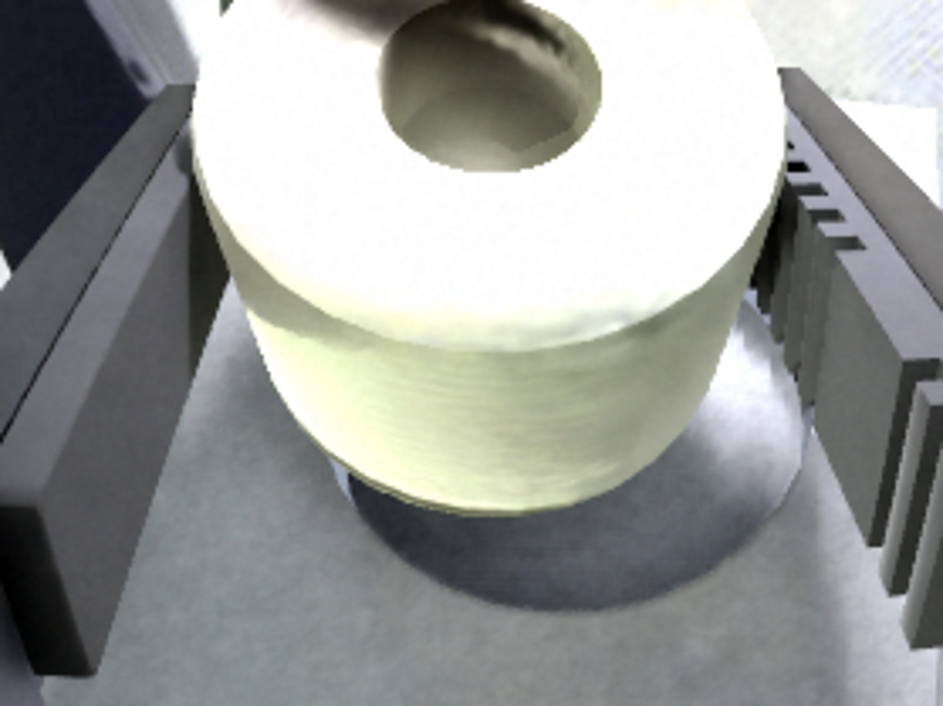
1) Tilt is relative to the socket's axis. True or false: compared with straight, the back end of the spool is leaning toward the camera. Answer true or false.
true

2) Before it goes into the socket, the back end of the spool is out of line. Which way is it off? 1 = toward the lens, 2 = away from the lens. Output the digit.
1

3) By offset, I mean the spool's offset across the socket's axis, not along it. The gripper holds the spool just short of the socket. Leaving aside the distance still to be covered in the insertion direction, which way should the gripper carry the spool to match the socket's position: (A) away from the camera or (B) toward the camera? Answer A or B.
B

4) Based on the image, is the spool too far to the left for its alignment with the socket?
Yes

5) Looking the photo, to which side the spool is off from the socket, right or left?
Left

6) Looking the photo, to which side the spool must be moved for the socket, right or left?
Right

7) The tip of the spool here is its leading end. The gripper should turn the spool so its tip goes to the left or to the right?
So the tip goes to the right.

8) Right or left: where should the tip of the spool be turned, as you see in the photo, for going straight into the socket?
right
